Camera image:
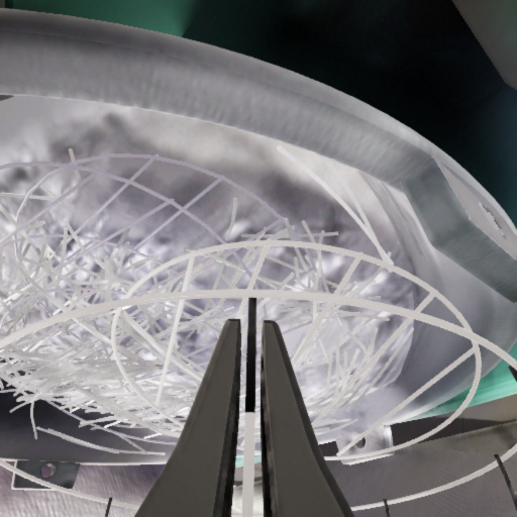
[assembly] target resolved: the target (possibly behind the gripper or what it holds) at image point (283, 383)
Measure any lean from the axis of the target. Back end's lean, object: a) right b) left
a
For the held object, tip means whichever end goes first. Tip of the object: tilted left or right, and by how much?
Left by 7°
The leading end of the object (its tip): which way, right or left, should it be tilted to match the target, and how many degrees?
Right, 7°
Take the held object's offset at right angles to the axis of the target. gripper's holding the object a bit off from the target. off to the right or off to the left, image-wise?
to the left
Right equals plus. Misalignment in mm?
-14.7 mm
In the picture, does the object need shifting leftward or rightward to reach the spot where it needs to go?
It needs shifting rightward.
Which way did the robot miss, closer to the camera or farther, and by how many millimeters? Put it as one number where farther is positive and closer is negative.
+12.4 mm
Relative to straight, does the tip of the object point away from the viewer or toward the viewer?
toward
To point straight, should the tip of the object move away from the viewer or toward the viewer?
away
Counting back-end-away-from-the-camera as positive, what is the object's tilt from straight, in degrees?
4 degrees
